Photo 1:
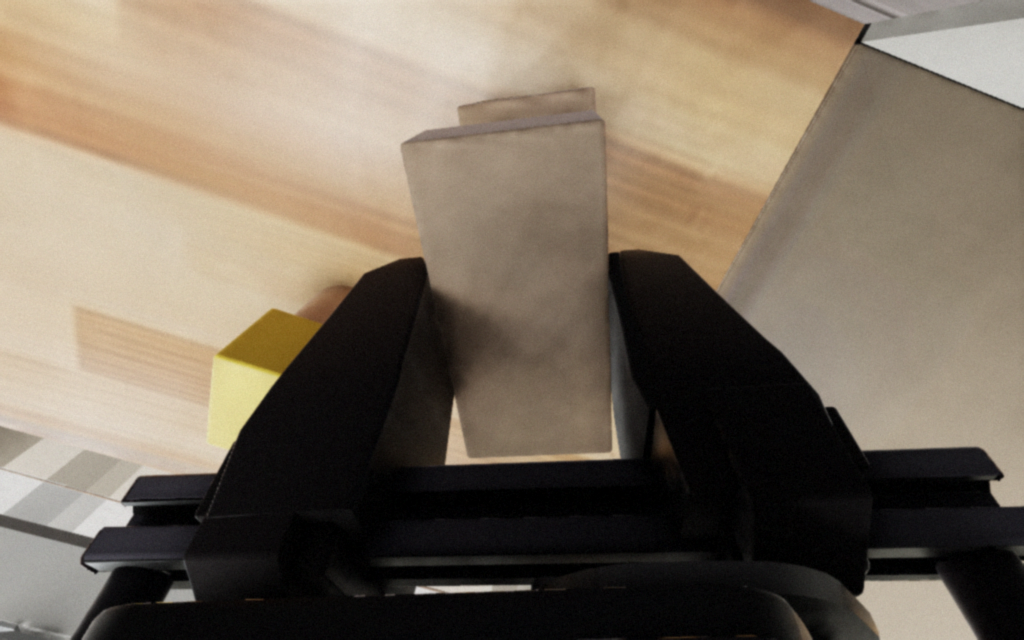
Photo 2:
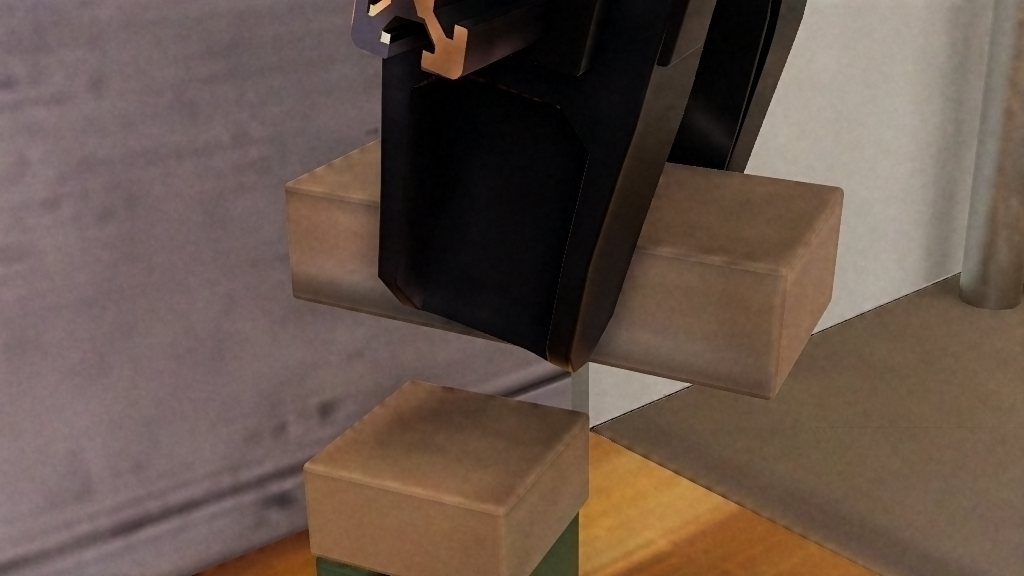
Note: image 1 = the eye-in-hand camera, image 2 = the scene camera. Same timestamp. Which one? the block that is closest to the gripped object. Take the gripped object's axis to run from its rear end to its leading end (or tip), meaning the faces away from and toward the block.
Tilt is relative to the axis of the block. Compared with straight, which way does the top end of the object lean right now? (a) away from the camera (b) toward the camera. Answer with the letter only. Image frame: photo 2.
b
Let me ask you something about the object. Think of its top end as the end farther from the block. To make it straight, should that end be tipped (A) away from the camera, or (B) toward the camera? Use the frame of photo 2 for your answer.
A
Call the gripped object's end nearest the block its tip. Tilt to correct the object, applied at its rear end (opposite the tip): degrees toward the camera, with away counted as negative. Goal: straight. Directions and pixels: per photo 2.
-2.6°
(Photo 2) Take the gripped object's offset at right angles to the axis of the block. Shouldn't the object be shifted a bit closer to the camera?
No
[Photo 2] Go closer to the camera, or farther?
Farther.
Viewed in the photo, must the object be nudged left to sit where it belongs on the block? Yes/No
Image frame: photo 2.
Yes
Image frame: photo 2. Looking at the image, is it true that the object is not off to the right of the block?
No
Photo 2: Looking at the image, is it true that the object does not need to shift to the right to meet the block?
Yes
